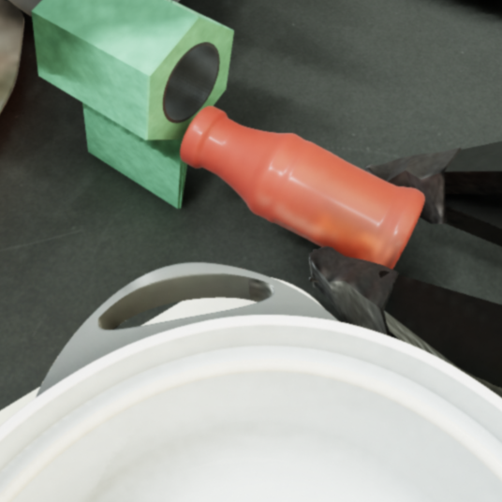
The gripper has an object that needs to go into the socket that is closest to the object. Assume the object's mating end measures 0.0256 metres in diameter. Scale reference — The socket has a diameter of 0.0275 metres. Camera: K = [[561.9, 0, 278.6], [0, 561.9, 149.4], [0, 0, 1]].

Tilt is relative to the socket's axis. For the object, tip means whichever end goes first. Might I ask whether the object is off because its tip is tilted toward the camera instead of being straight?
Yes

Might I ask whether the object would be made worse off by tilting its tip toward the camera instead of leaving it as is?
Yes

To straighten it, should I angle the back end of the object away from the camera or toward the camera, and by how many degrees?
Toward the camera, 8.1 degrees

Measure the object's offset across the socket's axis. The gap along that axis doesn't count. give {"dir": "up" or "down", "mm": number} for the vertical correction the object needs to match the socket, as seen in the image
{"dir": "up", "mm": 13.9}

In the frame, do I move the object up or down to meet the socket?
up
